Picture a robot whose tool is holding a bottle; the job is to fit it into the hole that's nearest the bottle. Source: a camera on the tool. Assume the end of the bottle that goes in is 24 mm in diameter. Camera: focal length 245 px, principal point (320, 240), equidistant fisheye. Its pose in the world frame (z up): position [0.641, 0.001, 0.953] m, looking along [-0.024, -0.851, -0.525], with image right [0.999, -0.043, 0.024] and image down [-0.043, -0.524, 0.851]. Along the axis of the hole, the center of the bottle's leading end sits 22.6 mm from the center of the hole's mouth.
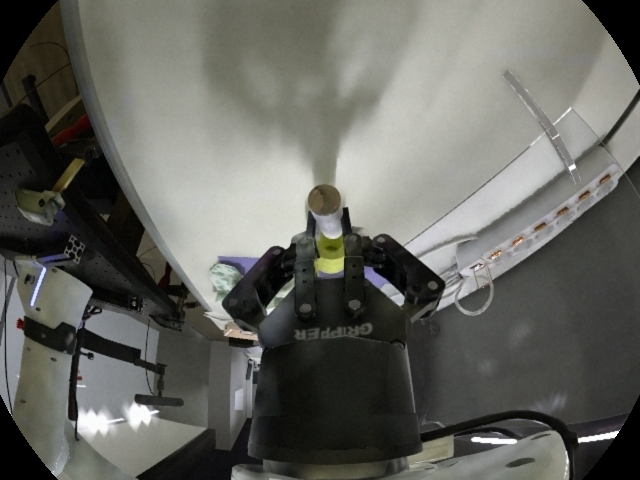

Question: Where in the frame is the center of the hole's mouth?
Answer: (331, 241)

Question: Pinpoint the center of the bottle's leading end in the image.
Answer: (332, 229)

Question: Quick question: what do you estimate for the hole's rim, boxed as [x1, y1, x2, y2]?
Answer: [320, 231, 343, 251]

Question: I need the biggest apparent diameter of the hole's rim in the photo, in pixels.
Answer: 23

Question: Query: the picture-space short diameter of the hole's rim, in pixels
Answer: 20

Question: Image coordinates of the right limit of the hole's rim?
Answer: (343, 241)

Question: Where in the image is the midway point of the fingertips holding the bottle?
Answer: (329, 218)

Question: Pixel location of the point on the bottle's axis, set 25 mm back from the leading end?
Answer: (330, 221)

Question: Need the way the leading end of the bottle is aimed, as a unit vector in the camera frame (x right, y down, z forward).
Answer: [0.13, 0.24, 0.96]

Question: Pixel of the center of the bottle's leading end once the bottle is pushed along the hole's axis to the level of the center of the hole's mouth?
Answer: (331, 241)

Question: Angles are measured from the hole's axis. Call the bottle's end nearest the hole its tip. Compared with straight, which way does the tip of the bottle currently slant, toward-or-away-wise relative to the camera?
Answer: Away from the camera

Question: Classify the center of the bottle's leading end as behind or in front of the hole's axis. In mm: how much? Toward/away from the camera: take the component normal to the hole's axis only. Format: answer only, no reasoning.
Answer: 0.2 mm behind

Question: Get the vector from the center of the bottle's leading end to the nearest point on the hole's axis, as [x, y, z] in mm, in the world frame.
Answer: [-0.3, 0.0, 0.2]

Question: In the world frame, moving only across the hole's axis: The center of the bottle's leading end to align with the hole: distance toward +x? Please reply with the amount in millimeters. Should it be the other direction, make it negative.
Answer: -0.3

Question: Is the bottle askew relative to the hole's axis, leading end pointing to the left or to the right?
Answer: Right
